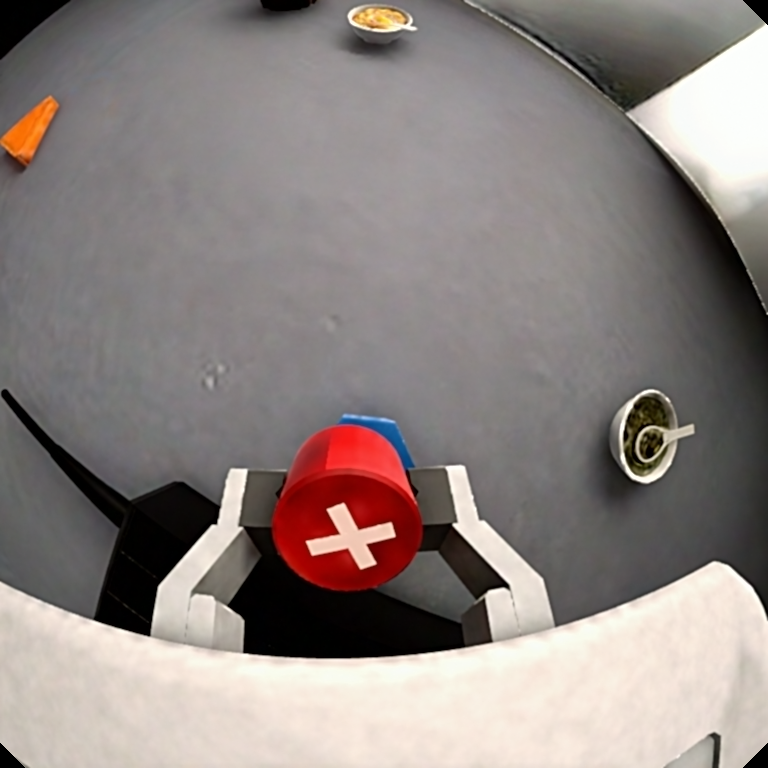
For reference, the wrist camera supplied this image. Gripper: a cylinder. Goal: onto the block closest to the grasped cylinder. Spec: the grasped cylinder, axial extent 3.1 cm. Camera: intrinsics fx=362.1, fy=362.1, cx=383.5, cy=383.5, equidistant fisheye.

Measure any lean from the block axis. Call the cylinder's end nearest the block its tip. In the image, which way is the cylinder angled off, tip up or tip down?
Tip up
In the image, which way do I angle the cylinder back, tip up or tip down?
Tip down
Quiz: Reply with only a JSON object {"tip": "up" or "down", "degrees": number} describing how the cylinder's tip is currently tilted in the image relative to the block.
{"tip": "up", "degrees": 13}
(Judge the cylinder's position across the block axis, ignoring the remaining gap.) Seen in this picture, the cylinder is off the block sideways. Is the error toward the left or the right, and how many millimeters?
Toward the left, 5 mm
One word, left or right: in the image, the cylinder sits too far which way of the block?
left
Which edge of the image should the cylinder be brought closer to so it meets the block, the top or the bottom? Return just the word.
top
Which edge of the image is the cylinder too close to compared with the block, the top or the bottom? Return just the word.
bottom
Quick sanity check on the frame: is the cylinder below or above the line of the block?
Below
